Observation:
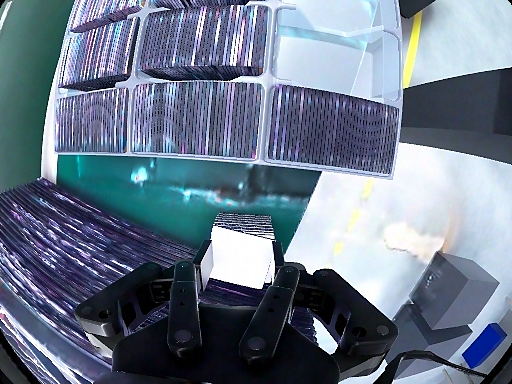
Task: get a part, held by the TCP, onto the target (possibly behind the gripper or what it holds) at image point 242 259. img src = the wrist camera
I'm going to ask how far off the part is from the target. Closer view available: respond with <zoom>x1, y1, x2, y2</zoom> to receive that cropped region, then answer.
<zoom>170, 190, 290, 310</zoom>
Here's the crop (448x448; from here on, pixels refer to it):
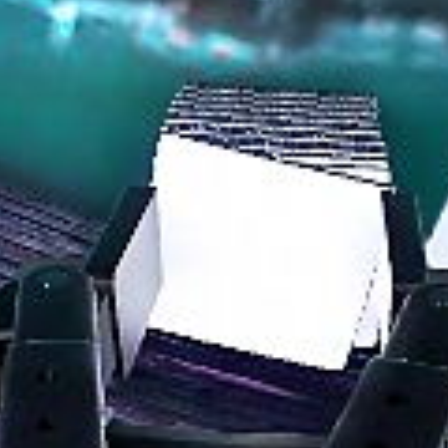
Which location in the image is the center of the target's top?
(269, 259)
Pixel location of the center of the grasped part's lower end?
(257, 256)
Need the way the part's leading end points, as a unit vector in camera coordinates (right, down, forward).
[0.02, -0.19, 0.98]
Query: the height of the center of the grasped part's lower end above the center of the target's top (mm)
4.3 mm
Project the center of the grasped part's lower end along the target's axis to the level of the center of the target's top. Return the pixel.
(259, 245)
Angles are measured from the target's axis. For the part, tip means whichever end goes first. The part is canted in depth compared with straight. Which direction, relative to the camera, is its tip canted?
Away from the camera
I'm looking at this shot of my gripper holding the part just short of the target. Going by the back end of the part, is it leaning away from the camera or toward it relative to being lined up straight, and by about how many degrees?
Toward the camera, 5°
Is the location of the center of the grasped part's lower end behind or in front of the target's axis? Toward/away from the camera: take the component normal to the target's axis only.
In front
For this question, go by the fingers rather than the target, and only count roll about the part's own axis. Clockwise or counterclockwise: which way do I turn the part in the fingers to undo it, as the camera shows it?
counterclockwise
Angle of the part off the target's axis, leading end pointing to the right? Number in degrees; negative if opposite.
0
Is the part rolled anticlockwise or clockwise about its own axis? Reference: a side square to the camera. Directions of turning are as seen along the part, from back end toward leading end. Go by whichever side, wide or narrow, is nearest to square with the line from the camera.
Clockwise
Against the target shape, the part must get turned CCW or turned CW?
CCW
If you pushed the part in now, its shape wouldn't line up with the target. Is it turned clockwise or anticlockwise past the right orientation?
It's turned clockwise past it.
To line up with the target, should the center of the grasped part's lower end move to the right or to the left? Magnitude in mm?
Right, 2.5 mm
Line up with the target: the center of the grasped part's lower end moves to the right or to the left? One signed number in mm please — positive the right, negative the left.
2.5
